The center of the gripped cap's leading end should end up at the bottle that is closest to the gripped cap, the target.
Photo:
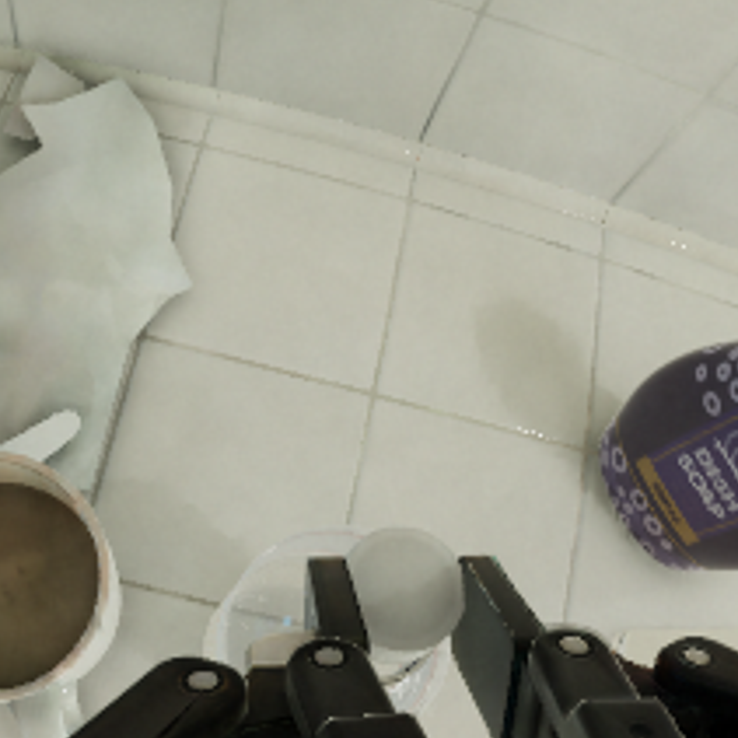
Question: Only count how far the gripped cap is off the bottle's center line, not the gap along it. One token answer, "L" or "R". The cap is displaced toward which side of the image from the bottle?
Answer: L
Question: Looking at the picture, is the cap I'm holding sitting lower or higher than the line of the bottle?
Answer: higher
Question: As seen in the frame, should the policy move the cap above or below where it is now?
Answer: Below
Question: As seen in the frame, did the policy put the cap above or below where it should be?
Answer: Above
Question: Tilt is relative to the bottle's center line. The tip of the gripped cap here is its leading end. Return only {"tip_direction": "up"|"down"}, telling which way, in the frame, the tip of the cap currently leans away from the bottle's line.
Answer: {"tip_direction": "down"}
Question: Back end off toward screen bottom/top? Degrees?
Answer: Toward screen top, 7.2°
